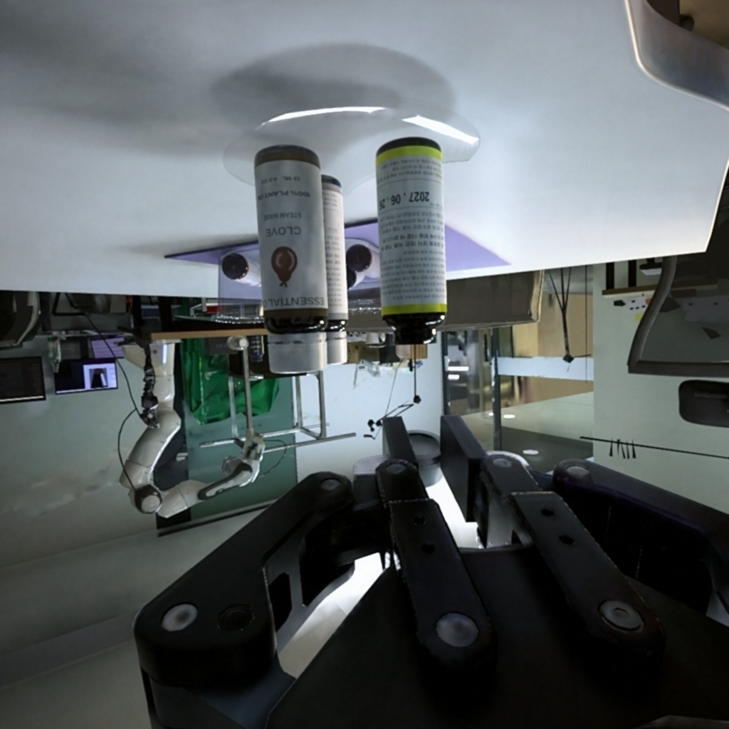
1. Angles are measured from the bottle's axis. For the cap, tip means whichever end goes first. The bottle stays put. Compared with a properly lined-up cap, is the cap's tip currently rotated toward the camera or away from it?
The tip is rotated 17° toward the camera.

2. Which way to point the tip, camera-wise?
Away from the camera.

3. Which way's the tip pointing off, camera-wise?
Toward the camera.

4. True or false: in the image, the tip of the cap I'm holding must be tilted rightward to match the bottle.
False

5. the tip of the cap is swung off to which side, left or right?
right

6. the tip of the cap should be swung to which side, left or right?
left
